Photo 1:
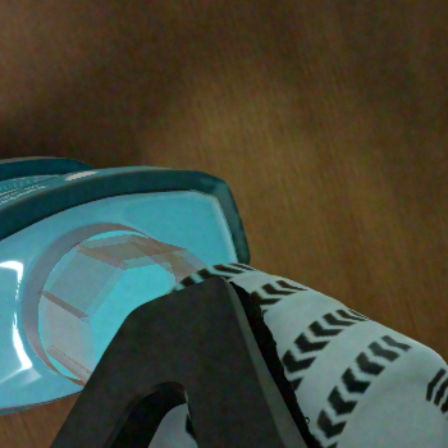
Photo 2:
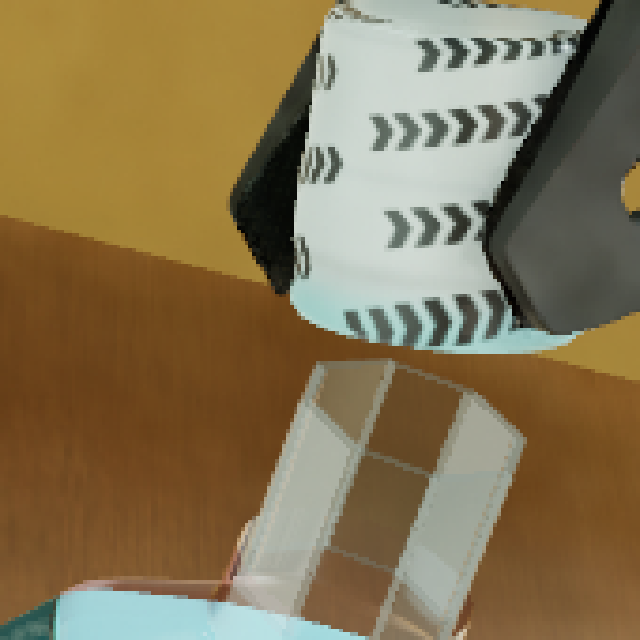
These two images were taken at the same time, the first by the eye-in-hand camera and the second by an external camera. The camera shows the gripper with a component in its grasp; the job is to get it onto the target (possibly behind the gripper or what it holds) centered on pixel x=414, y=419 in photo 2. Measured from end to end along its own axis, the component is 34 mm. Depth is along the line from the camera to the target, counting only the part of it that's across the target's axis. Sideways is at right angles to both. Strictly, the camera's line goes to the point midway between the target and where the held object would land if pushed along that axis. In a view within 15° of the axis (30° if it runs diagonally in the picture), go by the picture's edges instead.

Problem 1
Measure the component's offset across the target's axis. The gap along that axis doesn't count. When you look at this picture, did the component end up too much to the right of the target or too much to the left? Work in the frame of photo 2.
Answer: left
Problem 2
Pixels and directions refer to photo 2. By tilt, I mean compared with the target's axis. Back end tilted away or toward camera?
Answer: away
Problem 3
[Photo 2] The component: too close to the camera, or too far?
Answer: Too far
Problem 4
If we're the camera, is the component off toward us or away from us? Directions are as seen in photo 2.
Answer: away from us
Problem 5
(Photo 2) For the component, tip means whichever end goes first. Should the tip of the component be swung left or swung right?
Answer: It should be swung left.
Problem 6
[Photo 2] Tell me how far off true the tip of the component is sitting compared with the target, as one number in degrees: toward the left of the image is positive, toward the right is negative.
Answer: -13.8°
